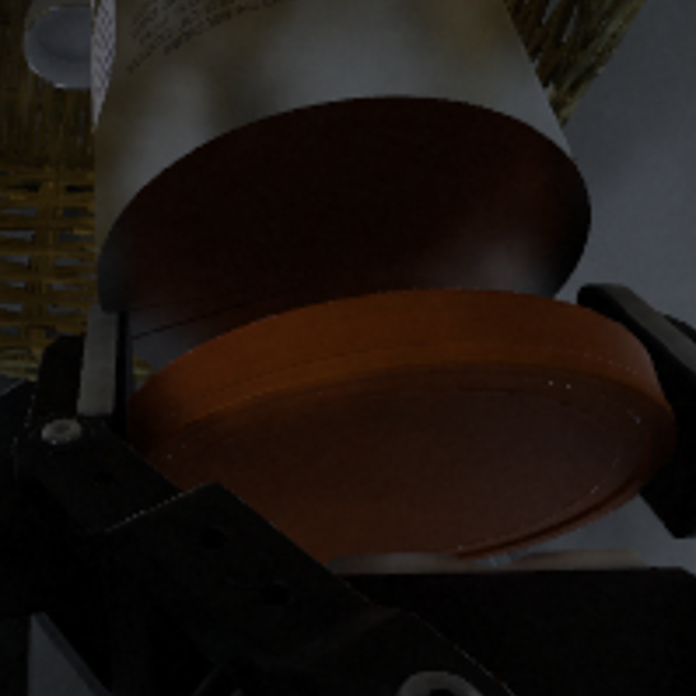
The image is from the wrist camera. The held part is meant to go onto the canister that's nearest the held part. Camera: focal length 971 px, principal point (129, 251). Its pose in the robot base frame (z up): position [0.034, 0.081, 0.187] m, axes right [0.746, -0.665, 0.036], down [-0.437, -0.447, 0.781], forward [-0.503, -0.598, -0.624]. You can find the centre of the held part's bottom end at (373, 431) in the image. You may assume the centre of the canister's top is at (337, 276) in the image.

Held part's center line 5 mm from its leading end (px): (379, 462)
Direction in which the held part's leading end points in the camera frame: [-0.03, -0.81, 0.59]
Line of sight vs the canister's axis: 54.3°
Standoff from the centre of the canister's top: 20 mm
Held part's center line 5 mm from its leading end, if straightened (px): (380, 462)
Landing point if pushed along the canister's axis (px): (349, 320)
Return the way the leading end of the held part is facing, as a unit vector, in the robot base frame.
[0.04, 0.03, -1.00]
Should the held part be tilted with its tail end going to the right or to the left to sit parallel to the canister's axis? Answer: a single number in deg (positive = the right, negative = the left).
+1.1
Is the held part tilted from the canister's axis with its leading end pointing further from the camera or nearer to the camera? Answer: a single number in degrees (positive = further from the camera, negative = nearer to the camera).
-2.6
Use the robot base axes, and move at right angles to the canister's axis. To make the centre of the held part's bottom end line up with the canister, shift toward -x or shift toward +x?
+x
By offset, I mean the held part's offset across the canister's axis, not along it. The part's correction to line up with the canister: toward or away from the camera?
Toward
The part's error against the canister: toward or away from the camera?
Away
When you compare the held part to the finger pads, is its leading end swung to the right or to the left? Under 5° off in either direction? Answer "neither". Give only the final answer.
neither
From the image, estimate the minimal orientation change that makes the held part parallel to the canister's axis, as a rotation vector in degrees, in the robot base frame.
[-2, 2, 0]
